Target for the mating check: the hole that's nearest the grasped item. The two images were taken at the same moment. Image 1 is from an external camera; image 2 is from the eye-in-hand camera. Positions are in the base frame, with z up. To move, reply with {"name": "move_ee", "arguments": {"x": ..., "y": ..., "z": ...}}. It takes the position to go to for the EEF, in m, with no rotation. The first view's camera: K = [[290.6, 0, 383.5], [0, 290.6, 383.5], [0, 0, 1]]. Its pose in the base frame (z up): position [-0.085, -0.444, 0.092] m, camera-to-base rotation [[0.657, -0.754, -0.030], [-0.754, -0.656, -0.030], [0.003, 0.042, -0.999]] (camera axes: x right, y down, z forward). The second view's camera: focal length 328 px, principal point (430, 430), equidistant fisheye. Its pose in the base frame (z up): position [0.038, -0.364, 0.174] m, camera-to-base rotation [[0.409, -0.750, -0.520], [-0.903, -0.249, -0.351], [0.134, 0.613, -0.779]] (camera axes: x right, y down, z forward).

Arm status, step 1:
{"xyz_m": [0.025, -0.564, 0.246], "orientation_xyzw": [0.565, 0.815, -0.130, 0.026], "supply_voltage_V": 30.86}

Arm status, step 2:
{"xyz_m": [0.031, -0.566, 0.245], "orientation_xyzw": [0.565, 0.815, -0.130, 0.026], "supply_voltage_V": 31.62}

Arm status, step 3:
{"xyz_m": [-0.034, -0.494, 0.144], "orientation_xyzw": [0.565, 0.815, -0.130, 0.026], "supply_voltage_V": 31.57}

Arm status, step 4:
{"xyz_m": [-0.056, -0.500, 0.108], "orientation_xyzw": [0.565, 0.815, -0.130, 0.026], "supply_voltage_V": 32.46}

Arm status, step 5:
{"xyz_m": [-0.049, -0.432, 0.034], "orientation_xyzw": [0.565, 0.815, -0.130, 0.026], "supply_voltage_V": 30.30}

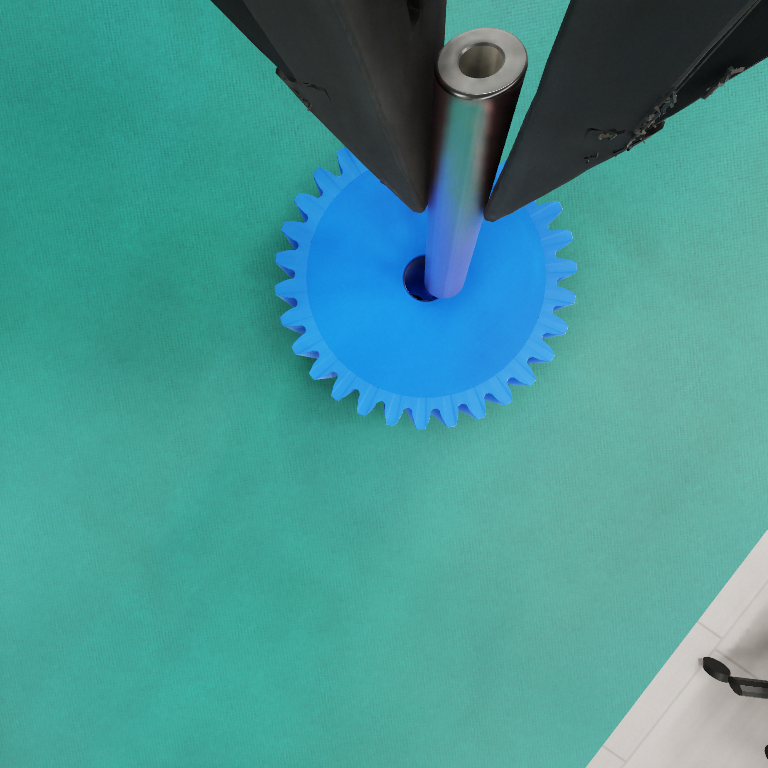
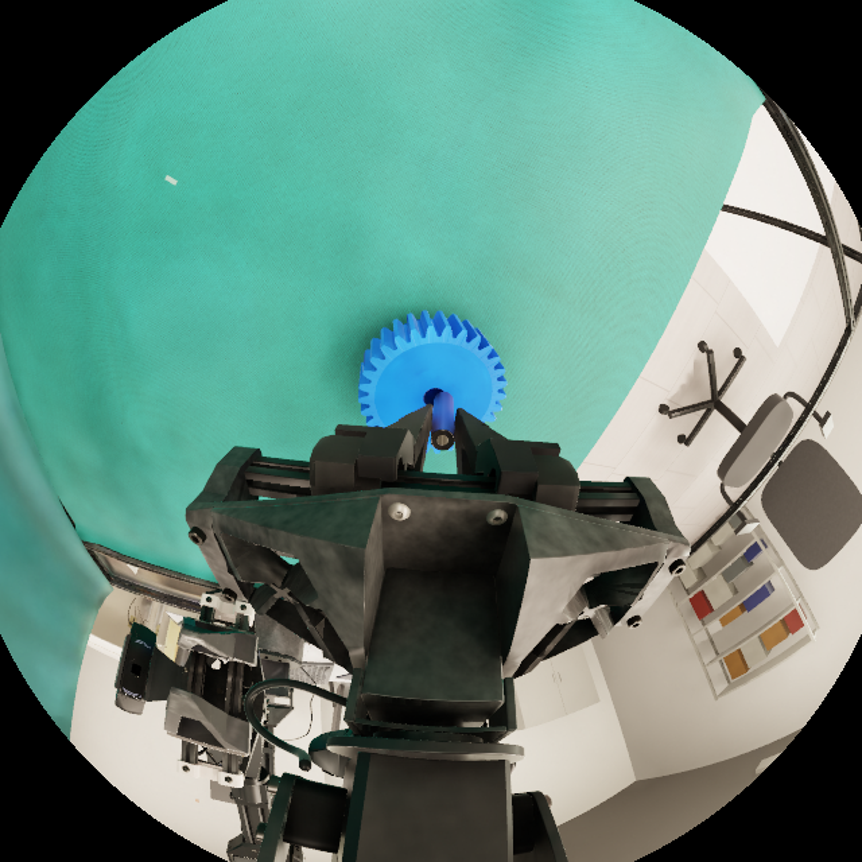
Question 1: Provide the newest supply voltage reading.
30.30 V

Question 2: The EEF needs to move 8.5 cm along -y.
{"name": "move_ee", "arguments": {"x": -0.049, "y": -0.517, "z": 0.034}}

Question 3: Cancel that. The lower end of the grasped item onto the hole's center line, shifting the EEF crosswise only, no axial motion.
{"name": "move_ee", "arguments": {"x": -0.051, "y": -0.427, "z": 0.034}}

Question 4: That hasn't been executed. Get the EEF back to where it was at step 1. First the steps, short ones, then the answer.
Now at [-0.049, -0.432, 0.034]
Move by [0.074, -0.132, 0.212]
x: -0.049 + 0.074 = 0.025
y: -0.432 - 0.132 = -0.564
z: 0.034 + 0.212 = 0.246
Answer: {"name": "move_ee", "arguments": {"x": 0.025, "y": -0.564, "z": 0.246}}
